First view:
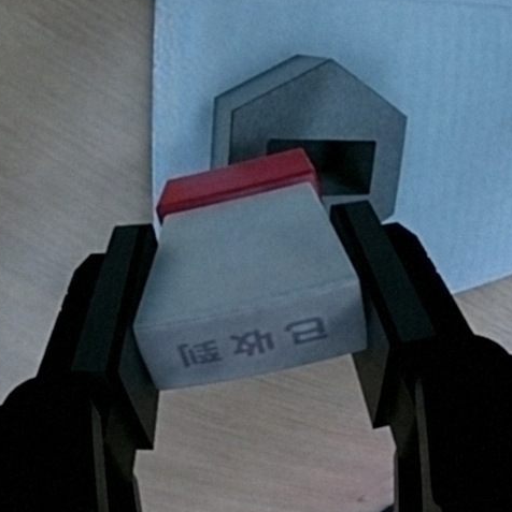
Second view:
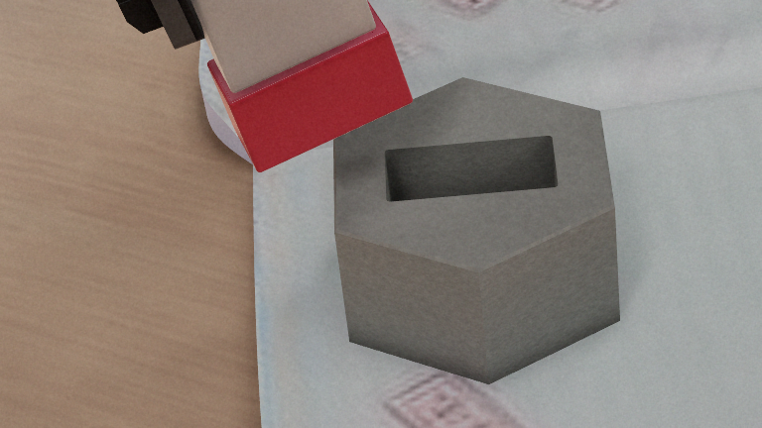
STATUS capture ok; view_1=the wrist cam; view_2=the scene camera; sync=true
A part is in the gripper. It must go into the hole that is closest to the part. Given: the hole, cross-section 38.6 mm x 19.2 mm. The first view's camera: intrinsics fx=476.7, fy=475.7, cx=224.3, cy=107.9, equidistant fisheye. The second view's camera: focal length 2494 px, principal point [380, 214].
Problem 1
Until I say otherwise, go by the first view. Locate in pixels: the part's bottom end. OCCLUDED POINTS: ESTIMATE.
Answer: [241, 194]
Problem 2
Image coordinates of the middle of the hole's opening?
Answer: [321, 168]
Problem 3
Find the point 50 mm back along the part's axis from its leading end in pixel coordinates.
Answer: [248, 292]
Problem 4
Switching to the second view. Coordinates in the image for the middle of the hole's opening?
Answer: [470, 168]
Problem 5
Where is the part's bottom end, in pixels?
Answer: [324, 117]
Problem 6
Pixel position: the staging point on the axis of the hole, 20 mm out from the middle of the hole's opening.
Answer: [463, 97]
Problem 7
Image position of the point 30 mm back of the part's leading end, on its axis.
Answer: [283, 13]
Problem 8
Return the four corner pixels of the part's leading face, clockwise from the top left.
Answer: [235, 131], [387, 60], [415, 103], [258, 175]
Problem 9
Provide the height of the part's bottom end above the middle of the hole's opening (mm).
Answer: 20 mm
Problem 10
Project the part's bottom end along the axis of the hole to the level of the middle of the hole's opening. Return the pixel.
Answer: [333, 186]
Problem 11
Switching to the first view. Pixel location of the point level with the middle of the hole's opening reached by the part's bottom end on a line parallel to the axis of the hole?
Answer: [227, 174]
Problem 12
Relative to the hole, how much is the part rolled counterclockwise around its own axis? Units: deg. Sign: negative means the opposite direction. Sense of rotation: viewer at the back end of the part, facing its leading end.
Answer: 18.2
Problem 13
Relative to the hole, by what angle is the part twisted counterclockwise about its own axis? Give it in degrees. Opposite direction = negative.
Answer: 18.2
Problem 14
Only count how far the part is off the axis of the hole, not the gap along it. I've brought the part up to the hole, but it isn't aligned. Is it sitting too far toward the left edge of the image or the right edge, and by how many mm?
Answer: The left edge, 31 mm
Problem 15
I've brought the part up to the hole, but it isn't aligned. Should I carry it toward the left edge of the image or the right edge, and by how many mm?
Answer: The right edge, 31 mm
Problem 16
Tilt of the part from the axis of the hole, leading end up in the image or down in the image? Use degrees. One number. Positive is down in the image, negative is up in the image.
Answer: -1.3
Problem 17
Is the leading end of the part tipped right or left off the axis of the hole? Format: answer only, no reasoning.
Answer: Right
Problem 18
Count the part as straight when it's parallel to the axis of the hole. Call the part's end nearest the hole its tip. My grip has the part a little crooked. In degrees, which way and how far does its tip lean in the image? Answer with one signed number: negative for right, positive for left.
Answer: -11.0°
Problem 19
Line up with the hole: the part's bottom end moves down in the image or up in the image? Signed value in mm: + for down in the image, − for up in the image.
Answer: 0
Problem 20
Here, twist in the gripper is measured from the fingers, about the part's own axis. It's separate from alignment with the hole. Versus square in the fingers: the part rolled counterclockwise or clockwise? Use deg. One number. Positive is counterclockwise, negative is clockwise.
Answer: 8.0
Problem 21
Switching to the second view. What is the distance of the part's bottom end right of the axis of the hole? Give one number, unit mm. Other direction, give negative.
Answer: -31
